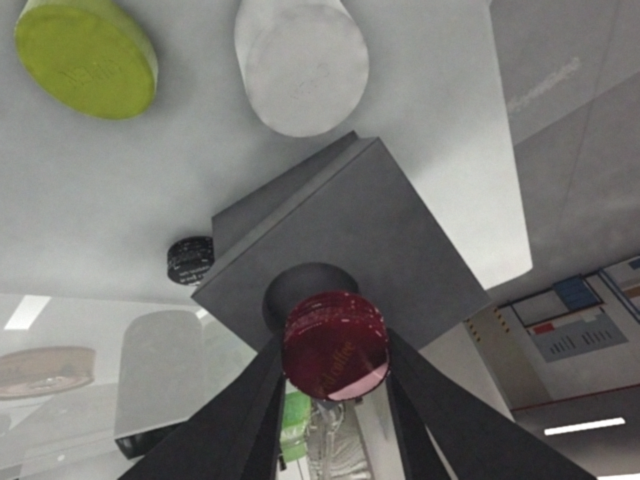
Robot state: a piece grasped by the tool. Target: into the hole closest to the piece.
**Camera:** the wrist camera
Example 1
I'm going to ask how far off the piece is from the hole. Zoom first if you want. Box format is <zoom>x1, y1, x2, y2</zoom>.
<zoom>220, 200, 480, 460</zoom>
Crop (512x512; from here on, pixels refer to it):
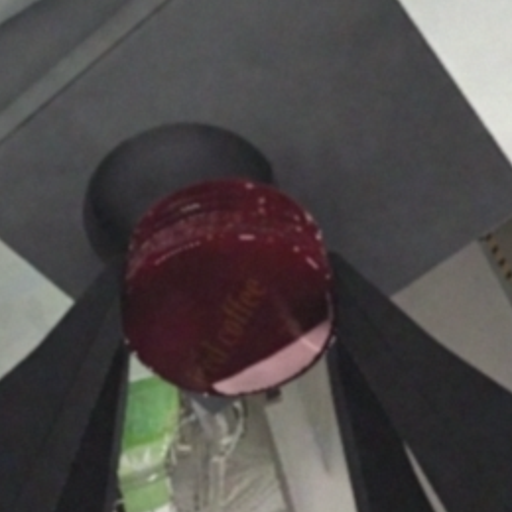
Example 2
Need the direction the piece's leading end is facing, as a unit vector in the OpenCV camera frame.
[0.01, -0.39, 0.92]
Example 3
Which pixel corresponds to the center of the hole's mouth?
[183, 213]
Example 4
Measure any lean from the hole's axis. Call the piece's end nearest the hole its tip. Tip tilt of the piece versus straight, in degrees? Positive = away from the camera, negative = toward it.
-2.8°
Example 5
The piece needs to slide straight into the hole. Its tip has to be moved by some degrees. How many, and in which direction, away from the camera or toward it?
2.8 degrees, away from the camera.
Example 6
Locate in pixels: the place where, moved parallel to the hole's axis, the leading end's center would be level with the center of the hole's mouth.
[218, 221]
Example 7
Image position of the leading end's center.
[225, 255]
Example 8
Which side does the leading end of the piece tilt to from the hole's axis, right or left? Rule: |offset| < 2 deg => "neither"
right
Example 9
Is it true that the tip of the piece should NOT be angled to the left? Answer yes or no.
no
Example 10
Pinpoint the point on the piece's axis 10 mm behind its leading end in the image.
[227, 293]
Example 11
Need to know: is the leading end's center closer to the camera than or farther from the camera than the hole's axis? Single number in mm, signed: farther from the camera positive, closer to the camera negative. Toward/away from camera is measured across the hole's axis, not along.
+3.2
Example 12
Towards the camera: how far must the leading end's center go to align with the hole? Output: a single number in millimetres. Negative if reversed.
+3.2
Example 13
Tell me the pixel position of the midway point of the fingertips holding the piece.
[225, 277]
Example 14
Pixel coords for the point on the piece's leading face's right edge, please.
[321, 246]
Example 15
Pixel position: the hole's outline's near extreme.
[169, 123]
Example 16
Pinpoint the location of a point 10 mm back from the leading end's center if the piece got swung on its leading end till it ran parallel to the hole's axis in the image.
[232, 290]
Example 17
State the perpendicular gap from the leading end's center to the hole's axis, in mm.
8.0
